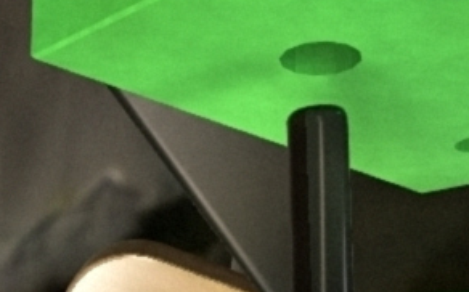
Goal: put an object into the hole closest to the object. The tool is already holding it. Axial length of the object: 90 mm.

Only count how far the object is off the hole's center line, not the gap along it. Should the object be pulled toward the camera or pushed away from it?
pushed
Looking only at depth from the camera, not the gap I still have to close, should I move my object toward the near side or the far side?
Toward the far side.
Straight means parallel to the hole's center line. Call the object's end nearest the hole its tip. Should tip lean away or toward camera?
away
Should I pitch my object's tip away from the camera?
Yes.
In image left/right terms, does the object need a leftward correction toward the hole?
No
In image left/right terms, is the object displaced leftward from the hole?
Yes
